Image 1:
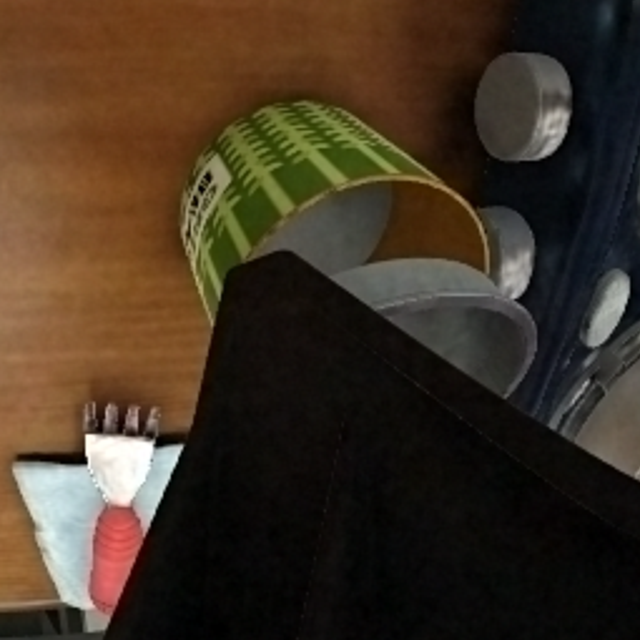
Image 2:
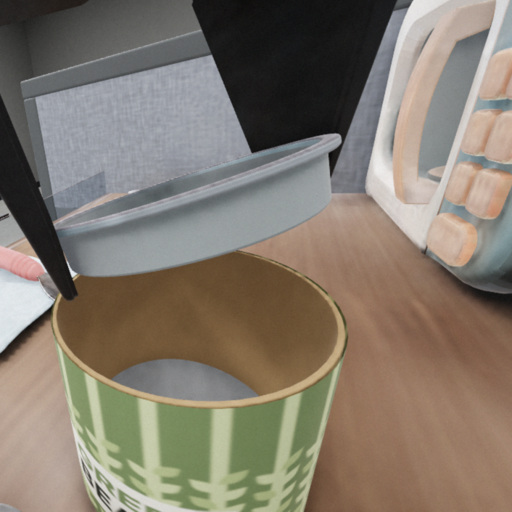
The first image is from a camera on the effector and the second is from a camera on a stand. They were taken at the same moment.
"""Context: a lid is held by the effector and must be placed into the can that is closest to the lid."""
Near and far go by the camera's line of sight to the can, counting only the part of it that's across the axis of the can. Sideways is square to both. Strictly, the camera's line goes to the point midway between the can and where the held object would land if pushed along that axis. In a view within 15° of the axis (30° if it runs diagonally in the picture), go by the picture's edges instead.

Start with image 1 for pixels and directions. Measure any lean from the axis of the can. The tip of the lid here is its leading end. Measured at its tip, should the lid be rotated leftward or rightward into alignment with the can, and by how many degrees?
Leftward, 11°

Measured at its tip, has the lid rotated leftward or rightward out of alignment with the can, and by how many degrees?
Rightward, 11°

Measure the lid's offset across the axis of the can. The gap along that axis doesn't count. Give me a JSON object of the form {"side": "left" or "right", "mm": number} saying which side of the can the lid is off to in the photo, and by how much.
{"side": "left", "mm": 7.3}

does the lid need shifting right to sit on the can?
yes

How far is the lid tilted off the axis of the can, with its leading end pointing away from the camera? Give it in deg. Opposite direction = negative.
-11
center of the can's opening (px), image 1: (366, 311)
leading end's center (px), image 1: (360, 364)
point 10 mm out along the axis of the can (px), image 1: (387, 338)
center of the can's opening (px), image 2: (179, 294)
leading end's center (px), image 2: (181, 228)
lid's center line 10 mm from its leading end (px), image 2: (170, 189)
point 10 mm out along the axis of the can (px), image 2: (178, 257)
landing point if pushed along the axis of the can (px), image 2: (182, 279)
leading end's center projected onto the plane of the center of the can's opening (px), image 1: (331, 321)

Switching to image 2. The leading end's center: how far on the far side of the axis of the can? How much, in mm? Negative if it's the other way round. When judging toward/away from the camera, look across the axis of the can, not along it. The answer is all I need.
8.0

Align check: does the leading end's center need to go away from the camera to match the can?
no
